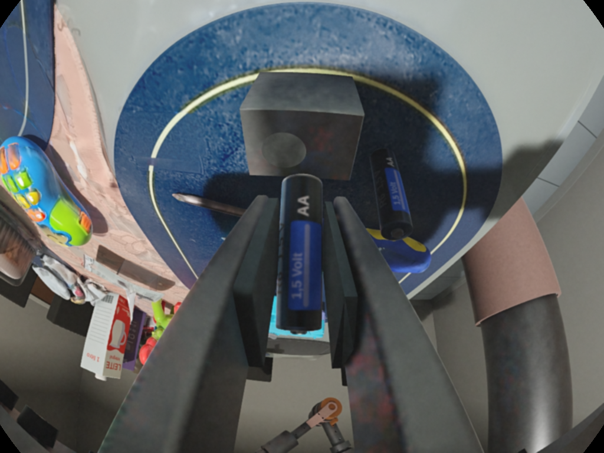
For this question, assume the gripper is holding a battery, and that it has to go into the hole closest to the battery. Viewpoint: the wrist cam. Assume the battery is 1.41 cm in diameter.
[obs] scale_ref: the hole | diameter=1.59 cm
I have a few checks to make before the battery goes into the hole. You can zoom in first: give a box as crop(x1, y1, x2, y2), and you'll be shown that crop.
crop(170, 80, 470, 380)
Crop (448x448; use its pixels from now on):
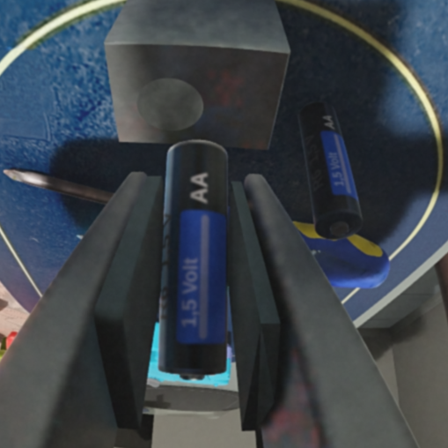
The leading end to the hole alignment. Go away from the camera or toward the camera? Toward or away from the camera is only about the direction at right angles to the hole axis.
toward
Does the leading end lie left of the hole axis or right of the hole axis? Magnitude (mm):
7.8 mm right
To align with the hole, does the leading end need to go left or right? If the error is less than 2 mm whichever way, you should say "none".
left
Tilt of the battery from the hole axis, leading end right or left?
left
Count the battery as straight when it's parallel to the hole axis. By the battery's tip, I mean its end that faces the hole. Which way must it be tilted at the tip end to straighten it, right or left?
right
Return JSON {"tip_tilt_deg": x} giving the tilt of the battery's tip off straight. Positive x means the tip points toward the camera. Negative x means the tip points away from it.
{"tip_tilt_deg": 17}
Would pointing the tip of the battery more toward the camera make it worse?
Yes
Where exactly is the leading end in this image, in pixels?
(197, 152)
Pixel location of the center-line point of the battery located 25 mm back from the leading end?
(194, 258)
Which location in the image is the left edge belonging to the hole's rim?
(136, 102)
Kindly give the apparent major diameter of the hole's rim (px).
67
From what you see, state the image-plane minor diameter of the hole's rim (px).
52
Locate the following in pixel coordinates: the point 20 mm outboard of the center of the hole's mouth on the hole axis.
(159, 166)
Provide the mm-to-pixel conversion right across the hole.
4.2
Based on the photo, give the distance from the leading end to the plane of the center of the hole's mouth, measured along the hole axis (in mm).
8.2
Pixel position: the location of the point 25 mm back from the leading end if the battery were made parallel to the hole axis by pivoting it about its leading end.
(190, 244)
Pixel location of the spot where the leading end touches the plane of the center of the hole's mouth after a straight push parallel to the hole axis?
(199, 130)
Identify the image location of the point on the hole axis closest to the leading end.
(165, 128)
